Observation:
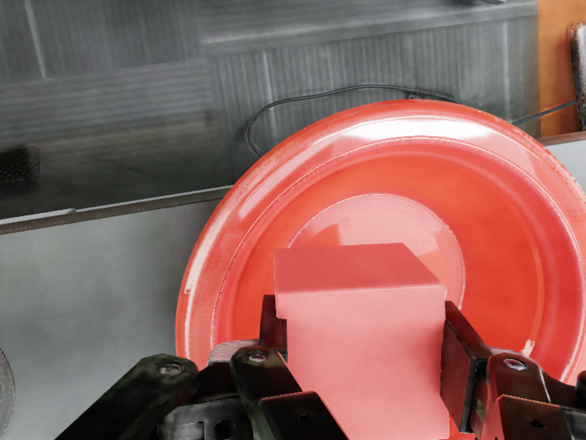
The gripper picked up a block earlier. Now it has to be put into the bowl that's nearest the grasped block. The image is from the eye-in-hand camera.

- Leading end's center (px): (342, 307)
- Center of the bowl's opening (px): (407, 334)
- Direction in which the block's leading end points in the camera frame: [-0.04, -0.16, 0.99]
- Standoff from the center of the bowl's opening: 7.1 mm
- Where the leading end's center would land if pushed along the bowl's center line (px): (337, 300)

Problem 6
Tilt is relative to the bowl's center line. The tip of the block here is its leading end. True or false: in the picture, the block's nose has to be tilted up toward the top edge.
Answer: True

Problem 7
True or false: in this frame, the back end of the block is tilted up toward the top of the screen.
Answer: True

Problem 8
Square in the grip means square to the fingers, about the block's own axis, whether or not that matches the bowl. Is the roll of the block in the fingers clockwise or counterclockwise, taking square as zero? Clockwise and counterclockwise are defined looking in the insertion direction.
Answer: Counterclockwise

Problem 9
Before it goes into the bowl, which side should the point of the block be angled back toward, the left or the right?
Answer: It should be angled back toward the left.

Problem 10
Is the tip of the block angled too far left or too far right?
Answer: Too far right

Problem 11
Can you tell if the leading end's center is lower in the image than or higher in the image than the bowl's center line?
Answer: Higher

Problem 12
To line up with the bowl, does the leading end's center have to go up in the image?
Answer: No
